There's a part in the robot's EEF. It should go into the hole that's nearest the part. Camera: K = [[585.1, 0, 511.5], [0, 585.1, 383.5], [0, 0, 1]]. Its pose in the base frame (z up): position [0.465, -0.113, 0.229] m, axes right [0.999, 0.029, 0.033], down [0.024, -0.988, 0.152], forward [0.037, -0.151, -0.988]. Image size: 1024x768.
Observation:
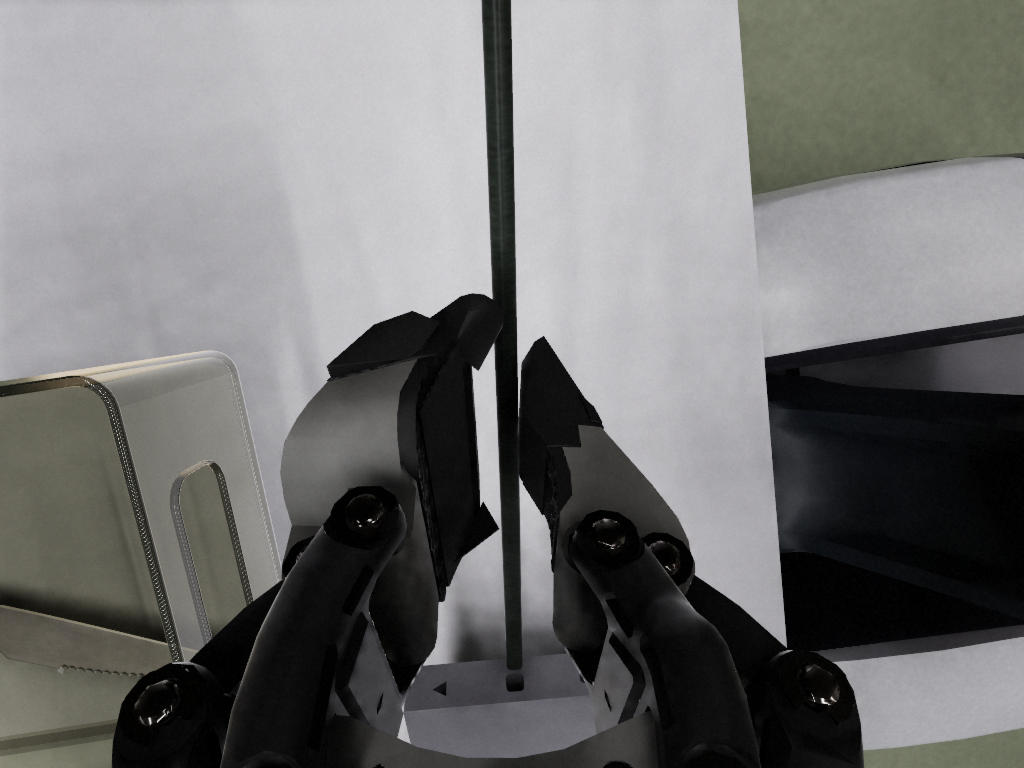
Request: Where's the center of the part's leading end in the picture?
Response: (514, 663)
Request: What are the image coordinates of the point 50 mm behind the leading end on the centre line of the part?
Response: (512, 578)
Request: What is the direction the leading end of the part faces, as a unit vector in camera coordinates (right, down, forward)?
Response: [0.02, 0.79, 0.61]
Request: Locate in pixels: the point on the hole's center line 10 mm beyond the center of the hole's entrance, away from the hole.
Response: (514, 665)
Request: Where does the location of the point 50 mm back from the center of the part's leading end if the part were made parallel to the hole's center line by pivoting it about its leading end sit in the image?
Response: (510, 566)
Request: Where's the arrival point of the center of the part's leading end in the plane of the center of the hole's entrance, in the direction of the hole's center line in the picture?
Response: (514, 664)
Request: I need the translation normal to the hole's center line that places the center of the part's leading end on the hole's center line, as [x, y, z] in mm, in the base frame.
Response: [0.0, -2.6, 5.9]
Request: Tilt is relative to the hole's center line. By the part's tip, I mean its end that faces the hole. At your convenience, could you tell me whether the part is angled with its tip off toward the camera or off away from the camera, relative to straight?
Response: Away
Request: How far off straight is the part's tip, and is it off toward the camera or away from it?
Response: 5°, away from the camera
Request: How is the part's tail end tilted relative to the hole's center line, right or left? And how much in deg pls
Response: 0 degrees
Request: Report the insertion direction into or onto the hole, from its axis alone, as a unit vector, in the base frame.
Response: [0.07, -0.91, -0.40]
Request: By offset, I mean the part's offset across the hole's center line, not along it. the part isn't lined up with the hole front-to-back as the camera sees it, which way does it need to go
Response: forward, toward the camera
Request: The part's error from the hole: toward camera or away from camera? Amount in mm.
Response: Away from camera, 6.4 mm.
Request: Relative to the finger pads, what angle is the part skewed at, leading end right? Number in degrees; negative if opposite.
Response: 0
